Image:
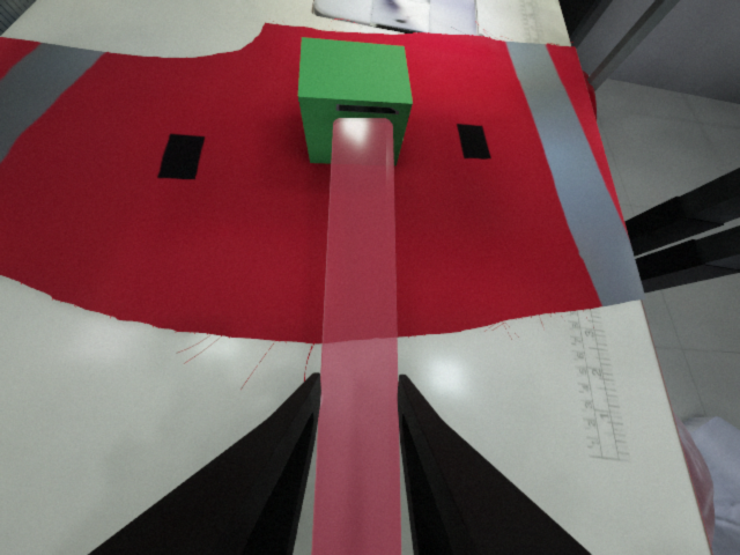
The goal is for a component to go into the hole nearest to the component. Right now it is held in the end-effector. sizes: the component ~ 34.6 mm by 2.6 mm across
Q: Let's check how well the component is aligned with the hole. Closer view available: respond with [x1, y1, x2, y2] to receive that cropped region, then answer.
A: [190, 20, 480, 310]
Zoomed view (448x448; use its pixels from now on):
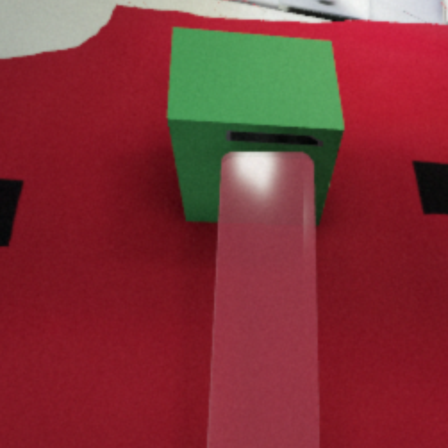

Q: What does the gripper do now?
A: Tilt the component's tail end 3° to the right and 5° toward the viewer, pivoting on its leading end. Roll it 6° clockwise, as seen from its tail end. Shift the component 0.32 cm to the right and 0.42 cm away from the viewer. Then push it straight in.

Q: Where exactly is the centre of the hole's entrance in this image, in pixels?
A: [275, 138]

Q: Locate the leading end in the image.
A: [268, 154]

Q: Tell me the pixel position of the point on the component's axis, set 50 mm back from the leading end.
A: [266, 272]

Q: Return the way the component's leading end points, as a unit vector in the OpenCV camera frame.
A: [0.01, -0.97, 0.23]

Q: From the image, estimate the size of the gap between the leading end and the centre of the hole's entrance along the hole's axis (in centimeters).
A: 1.39 cm

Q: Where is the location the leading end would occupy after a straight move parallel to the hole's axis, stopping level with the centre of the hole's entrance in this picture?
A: [266, 128]

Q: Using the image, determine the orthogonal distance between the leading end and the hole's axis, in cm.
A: 0.53 cm
